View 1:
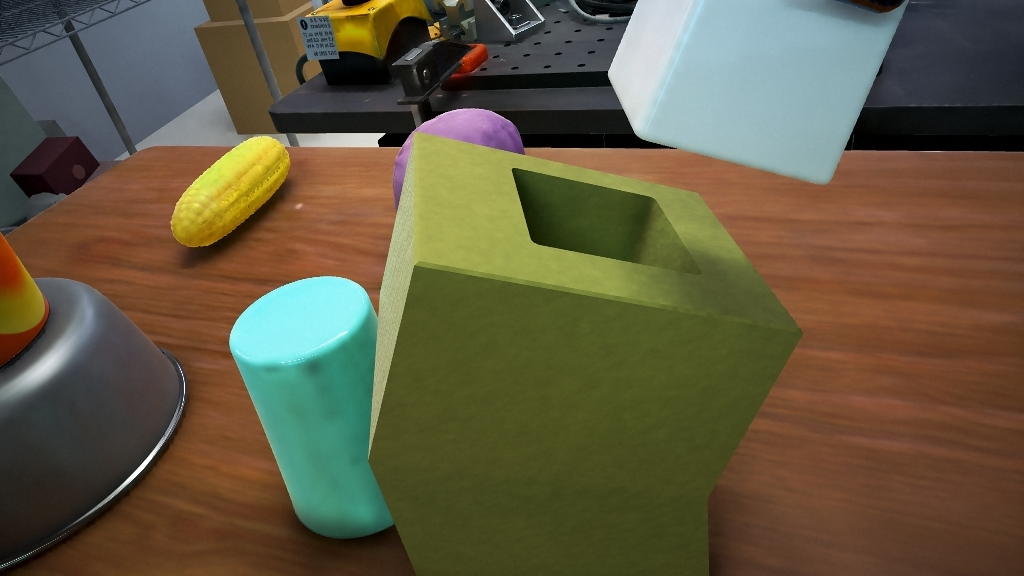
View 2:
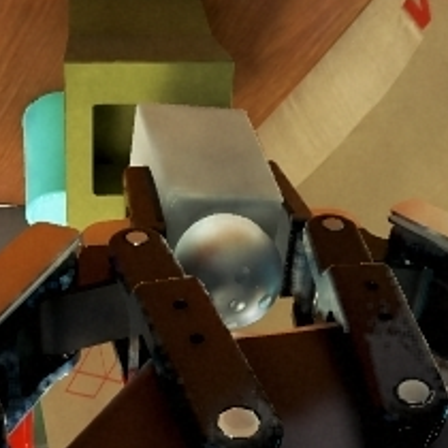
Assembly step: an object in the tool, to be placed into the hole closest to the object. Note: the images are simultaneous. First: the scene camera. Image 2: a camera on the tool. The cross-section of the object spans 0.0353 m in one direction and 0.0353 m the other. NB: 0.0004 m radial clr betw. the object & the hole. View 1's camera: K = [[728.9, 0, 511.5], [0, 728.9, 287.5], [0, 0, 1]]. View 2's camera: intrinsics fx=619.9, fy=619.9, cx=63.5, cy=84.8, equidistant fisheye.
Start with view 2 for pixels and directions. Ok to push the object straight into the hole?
Not yet. Roll the object 4.9° counterclockwise, as seen from its back end. Move the object 13.8 mm left and 5.6 mm away from the camera. Then slide it straight in.
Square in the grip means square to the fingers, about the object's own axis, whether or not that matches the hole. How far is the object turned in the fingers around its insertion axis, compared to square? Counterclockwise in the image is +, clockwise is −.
-6.1°
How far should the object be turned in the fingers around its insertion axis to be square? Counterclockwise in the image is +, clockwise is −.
6.1°
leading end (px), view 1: (707, 128)
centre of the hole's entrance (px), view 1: (600, 217)
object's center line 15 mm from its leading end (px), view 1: (741, 48)
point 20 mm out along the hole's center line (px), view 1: (633, 130)
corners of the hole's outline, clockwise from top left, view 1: (510, 166), (654, 197), (704, 276), (531, 243)
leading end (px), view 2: (184, 156)
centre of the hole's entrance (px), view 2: (141, 151)
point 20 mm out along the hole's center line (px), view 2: (145, 173)
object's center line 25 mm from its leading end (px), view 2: (197, 191)
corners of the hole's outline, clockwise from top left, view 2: (92, 104), (192, 103), (187, 194), (92, 195)
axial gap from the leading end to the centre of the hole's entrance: 27.2 mm
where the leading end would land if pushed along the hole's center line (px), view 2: (174, 127)
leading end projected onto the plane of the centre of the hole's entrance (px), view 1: (654, 252)
